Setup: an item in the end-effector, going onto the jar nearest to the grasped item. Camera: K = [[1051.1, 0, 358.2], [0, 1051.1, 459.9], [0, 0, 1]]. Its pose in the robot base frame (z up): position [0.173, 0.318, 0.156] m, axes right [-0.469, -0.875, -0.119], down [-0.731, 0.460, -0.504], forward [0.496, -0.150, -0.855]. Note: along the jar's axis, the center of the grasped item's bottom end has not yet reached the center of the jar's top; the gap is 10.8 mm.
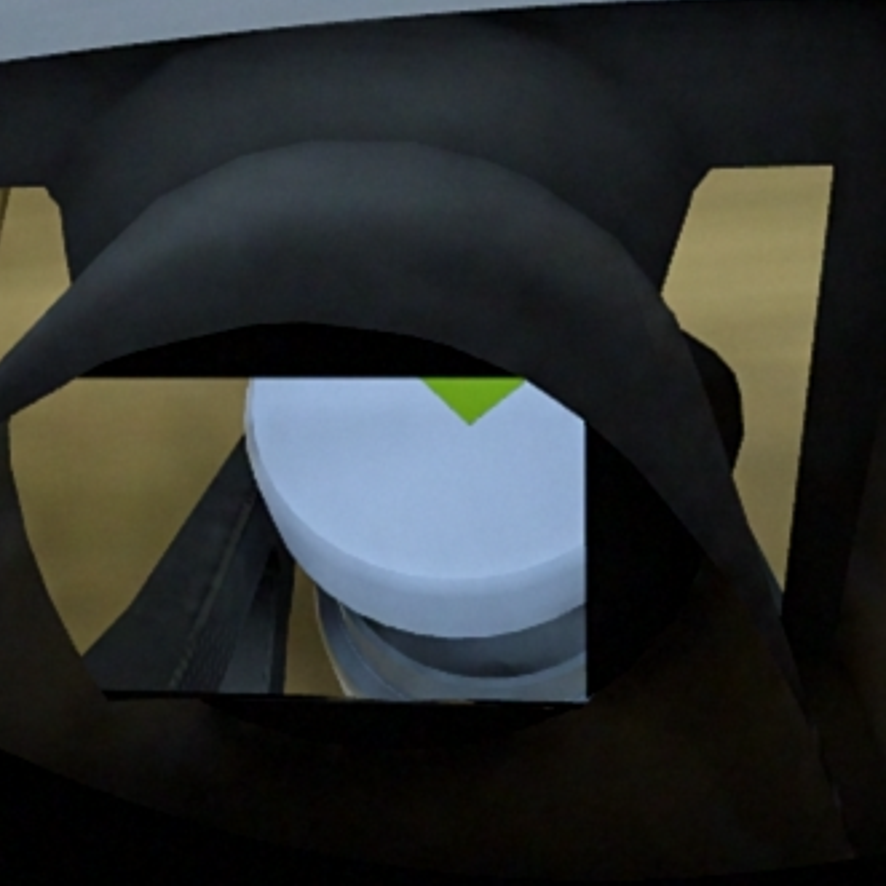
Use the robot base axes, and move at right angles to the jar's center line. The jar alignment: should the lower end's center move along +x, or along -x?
-x
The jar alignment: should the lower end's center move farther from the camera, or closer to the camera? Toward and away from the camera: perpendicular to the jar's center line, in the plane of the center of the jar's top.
closer
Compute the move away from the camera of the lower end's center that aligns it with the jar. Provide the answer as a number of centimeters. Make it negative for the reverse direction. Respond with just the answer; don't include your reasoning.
-0.5
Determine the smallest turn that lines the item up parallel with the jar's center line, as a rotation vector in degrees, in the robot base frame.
[1, 1, 0]
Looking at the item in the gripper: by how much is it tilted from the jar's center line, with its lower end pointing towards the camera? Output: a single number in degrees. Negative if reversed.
-2
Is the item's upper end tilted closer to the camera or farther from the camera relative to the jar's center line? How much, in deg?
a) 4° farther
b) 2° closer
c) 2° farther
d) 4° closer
b
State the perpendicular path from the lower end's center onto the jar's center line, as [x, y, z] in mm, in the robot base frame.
[-5.5, -0.1, 0.0]
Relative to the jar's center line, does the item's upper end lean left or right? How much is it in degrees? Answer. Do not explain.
0°
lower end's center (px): (461, 450)
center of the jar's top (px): (487, 527)
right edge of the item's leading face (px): (664, 440)
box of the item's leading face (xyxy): [267, 291, 665, 640]
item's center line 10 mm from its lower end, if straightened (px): (457, 403)
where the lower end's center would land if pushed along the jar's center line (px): (464, 494)
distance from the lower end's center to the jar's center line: 0.5 cm
